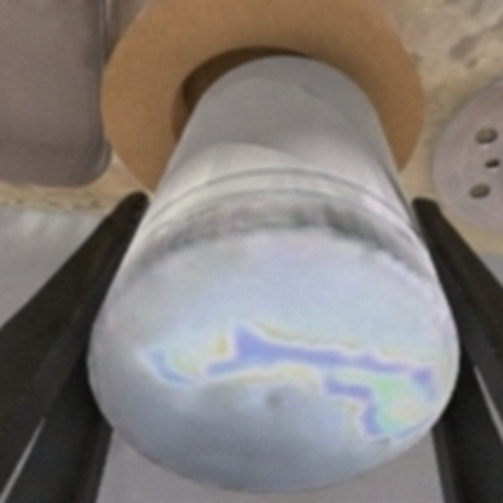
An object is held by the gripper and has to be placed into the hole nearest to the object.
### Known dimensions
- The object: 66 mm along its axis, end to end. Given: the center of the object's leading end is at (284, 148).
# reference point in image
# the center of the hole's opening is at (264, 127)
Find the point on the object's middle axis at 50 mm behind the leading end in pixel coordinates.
(282, 311)

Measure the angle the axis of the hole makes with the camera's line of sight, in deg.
42.8°

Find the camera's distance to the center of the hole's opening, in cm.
14.0 cm

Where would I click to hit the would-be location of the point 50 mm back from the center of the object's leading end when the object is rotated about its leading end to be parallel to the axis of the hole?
(279, 342)

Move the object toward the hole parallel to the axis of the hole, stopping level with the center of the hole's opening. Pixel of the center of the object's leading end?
(285, 125)

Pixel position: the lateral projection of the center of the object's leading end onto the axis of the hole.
(262, 149)

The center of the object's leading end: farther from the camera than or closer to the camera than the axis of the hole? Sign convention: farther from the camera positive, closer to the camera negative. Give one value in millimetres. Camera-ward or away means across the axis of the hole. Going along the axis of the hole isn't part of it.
-1.0

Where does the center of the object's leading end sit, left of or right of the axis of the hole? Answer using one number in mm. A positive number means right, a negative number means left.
6.7

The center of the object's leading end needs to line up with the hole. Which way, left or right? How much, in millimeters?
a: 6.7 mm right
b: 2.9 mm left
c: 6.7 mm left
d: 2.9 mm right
c

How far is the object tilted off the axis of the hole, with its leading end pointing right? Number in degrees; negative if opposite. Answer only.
0.0

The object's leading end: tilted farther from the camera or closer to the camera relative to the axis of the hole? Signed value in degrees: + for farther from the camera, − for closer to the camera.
10.4

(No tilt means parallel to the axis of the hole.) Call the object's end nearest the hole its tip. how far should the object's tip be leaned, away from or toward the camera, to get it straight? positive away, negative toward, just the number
-10.4°
